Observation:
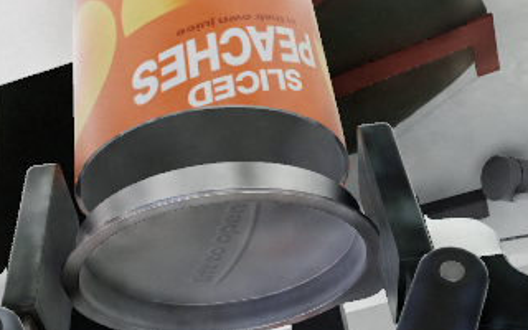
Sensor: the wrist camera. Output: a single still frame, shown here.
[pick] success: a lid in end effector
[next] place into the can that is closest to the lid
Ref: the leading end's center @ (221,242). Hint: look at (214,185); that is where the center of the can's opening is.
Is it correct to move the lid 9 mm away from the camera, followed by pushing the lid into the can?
Yes. It's already straight, so go ahead.
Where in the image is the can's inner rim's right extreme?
(344,169)
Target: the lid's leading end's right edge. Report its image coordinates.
(361,225)
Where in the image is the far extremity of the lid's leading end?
(228,300)
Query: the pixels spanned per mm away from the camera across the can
2.2
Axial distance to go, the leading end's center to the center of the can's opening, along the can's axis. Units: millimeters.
20 mm
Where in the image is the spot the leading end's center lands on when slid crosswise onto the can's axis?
(223,260)
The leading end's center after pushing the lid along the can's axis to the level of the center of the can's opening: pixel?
(212,164)
